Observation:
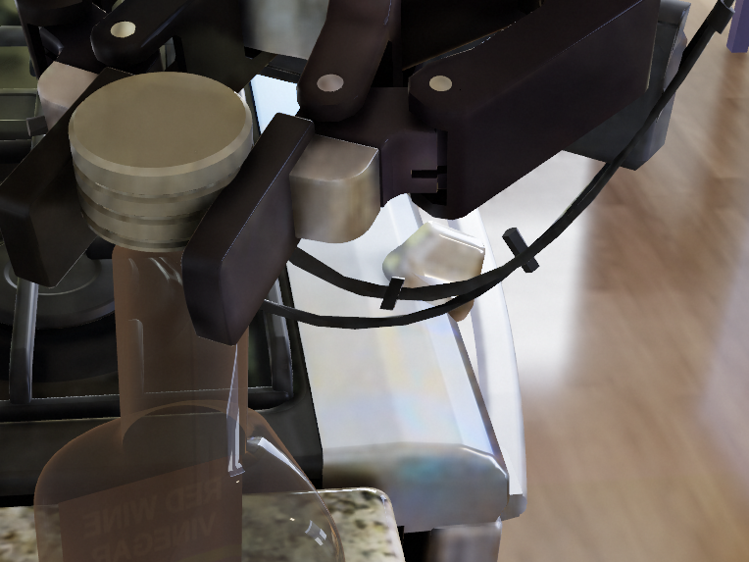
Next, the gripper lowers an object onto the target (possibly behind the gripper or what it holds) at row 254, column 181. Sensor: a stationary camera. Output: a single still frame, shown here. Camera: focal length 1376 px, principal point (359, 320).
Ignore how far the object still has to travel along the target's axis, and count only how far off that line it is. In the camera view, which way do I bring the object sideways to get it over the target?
To the right
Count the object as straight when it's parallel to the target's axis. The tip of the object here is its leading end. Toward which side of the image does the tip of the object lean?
Right
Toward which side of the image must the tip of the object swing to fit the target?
Left
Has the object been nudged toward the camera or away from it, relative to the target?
Toward it
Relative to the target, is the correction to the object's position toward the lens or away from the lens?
Away from the lens
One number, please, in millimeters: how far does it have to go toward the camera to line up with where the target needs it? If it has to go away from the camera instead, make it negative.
-1.0 mm
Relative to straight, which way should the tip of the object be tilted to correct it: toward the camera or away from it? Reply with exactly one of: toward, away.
toward
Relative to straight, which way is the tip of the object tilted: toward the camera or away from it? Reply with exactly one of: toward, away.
away
